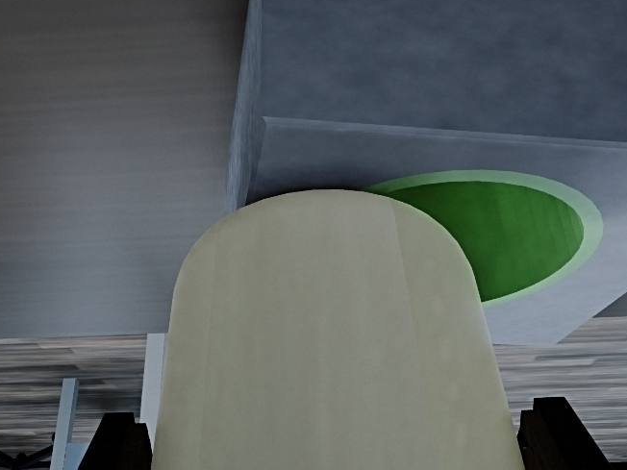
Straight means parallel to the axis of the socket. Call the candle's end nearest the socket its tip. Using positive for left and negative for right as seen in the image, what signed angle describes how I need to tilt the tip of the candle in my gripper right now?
-1.6°
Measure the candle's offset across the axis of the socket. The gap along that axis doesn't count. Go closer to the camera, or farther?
Farther.
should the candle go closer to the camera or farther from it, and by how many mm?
farther from the camera, 8.2 mm
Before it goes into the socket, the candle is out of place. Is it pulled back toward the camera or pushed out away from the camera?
Pulled back
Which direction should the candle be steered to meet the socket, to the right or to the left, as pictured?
It should be steered to the right.
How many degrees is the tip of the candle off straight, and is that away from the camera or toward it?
13.5°, away from the camera
